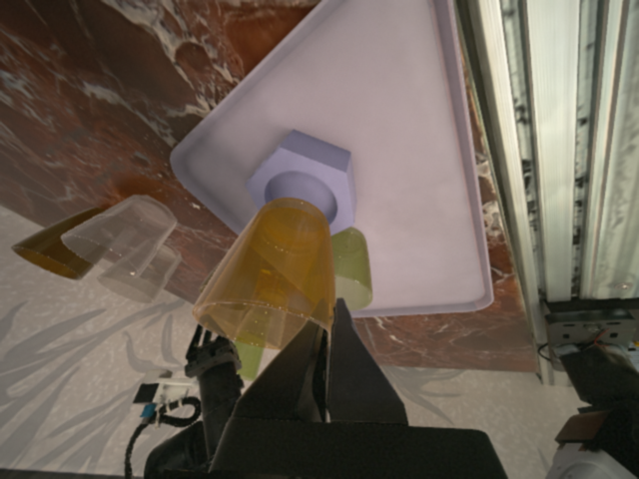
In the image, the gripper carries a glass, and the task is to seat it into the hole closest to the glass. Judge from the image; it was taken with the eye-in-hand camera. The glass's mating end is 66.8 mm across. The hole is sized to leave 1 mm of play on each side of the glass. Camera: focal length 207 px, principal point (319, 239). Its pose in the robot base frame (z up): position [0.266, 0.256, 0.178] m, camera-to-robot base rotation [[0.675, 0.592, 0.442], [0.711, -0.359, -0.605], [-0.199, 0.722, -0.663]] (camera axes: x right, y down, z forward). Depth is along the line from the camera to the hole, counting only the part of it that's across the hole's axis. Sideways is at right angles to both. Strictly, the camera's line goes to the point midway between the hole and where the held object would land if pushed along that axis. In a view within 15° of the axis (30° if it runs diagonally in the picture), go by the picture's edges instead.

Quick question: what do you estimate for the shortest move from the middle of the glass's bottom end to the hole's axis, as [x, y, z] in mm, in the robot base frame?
[-3.7, 4.6, 0.0]
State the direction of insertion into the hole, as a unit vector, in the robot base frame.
[0.00, 0.00, -1.00]
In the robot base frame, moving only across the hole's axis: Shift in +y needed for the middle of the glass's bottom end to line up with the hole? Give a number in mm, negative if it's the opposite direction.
+4.6
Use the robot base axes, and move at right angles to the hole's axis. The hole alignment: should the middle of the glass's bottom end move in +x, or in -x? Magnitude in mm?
-x, 3.7 mm
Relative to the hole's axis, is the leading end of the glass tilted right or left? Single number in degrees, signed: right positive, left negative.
-5.6
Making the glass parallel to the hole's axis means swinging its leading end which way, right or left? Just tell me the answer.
Right
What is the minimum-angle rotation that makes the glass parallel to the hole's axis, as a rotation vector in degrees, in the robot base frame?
[3, -5, 0]
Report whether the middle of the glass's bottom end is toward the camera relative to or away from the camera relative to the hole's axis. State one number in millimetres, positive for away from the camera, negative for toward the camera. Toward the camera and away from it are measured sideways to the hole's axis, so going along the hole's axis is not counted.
+5.7
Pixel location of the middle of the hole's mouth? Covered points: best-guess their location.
(300, 205)
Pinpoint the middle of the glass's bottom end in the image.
(294, 223)
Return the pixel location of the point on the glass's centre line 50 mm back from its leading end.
(281, 271)
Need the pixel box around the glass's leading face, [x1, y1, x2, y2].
[260, 196, 327, 245]
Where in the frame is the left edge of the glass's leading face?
(261, 212)
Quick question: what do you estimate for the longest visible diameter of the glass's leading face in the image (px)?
68 px
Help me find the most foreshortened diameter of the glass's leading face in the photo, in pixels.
47 px
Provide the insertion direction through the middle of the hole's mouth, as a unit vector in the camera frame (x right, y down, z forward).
[0.20, -0.72, 0.66]
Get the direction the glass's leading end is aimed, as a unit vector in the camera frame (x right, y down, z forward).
[0.10, -0.75, 0.65]
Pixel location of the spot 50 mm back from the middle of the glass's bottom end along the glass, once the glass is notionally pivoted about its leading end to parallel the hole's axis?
(275, 270)
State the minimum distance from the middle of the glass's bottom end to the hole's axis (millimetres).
5.9 mm
